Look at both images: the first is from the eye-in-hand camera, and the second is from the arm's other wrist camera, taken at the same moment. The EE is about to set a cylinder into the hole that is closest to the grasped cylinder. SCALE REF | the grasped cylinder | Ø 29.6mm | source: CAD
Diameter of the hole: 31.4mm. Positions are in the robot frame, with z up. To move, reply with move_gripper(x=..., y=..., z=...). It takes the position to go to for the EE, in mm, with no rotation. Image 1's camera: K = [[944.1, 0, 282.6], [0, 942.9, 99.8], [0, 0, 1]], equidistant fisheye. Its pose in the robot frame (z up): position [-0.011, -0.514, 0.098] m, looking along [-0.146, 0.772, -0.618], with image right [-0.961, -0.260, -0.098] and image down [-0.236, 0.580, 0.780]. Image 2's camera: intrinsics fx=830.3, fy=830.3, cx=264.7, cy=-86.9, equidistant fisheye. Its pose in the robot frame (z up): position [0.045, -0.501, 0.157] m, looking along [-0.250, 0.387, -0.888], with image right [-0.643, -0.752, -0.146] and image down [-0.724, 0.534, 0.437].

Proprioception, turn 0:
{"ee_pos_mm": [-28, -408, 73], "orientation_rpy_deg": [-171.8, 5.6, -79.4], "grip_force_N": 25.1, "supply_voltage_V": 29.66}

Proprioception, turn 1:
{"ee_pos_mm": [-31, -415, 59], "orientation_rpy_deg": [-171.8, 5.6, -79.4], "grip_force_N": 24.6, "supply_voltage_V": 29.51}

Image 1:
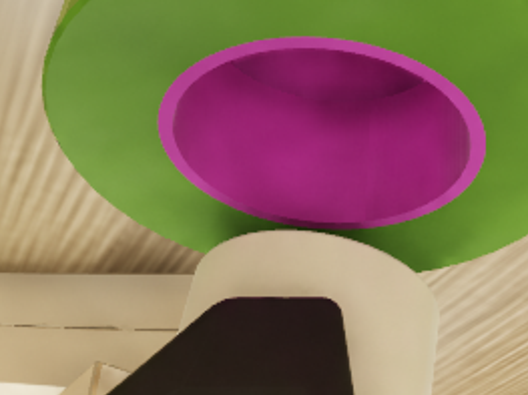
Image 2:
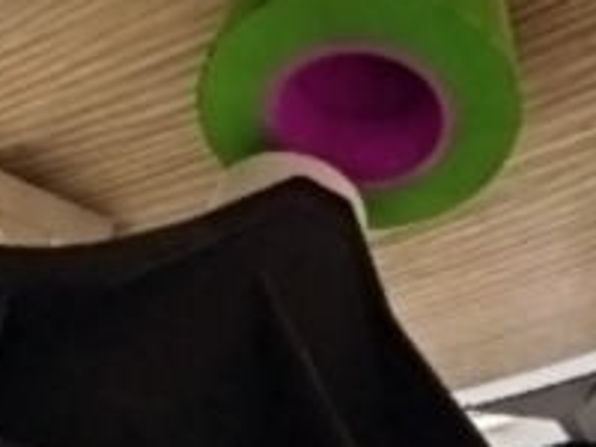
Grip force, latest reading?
24.6 N

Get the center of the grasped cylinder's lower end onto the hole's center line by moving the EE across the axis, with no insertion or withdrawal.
move_gripper(x=-25, y=-435, z=59)

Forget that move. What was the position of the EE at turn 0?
[-28, -408, 73]

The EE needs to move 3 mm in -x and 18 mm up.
move_gripper(x=-34, y=-415, z=77)
